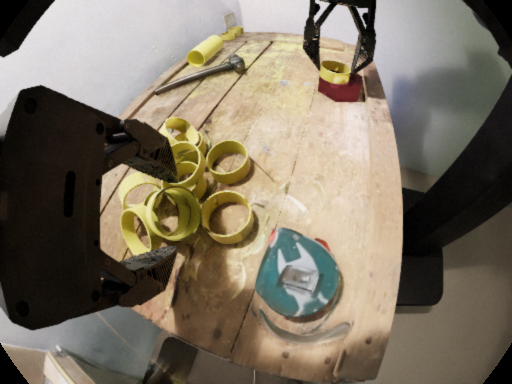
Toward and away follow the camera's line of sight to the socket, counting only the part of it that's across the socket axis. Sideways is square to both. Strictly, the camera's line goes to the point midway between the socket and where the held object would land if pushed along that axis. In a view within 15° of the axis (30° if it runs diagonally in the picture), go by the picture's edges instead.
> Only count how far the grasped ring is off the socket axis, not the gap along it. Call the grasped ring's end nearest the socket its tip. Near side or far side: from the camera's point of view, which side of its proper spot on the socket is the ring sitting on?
Near side
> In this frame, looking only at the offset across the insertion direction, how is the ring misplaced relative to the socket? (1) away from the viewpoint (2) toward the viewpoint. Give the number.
2
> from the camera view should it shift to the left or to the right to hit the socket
to the right
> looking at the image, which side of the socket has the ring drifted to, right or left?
left
